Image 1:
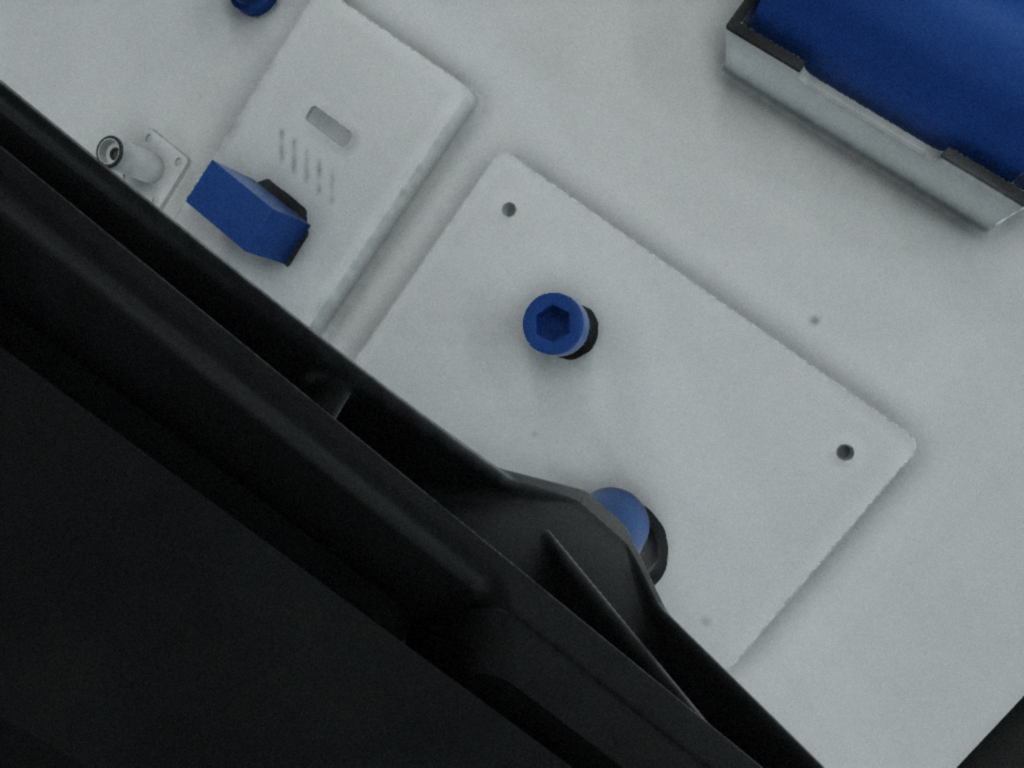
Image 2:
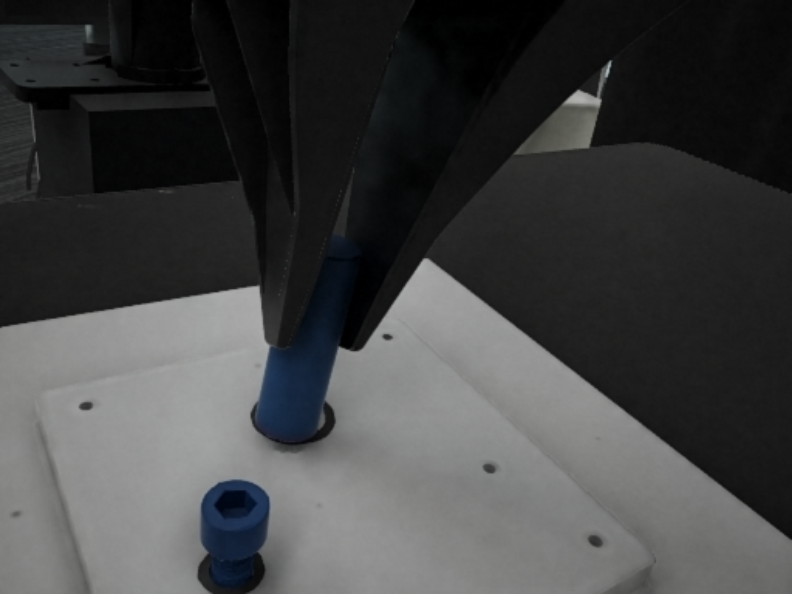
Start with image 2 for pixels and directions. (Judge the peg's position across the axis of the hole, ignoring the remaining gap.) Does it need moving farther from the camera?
Yes.
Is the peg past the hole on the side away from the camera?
No
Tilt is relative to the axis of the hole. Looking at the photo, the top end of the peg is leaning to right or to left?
right
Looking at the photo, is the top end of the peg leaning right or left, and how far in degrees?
Right, 6°
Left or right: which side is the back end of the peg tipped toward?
Right
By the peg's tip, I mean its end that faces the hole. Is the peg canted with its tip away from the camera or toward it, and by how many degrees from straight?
Tip toward the camera, 5°
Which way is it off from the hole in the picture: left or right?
Left
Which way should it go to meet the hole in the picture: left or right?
Right
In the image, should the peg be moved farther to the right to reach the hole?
Yes
